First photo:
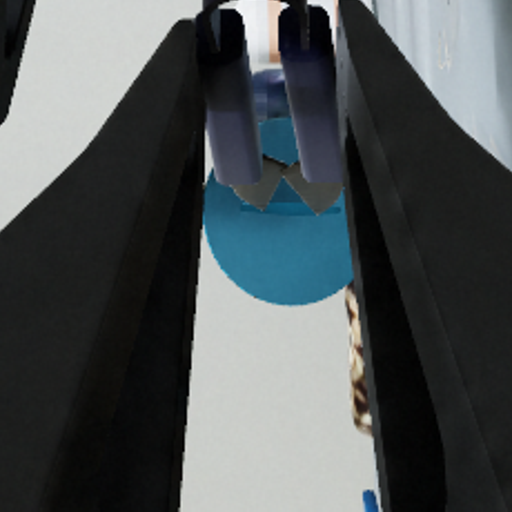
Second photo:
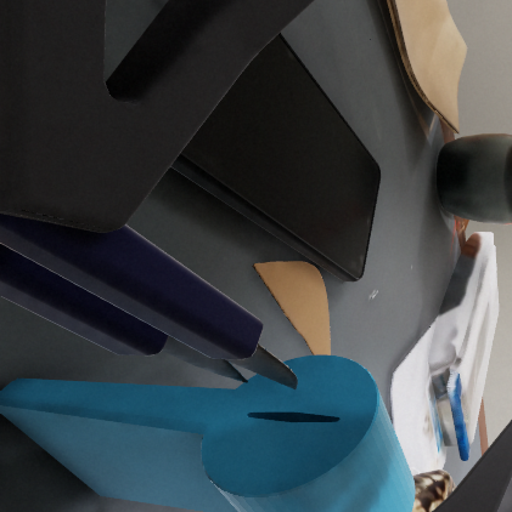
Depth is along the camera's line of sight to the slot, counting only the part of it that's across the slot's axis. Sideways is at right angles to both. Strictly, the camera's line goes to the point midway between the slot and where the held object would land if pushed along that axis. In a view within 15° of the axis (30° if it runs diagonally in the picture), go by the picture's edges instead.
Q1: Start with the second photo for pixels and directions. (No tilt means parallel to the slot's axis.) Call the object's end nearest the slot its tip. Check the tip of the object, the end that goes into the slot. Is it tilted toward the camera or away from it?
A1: Away from it
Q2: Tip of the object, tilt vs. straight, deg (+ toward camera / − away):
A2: -17°
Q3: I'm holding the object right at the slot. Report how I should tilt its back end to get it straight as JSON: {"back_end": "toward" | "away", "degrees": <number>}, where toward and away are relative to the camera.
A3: {"back_end": "away", "degrees": 17}
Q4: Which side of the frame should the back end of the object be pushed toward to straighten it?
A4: Right
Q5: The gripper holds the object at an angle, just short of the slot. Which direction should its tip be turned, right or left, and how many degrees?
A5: Left, 12 degrees
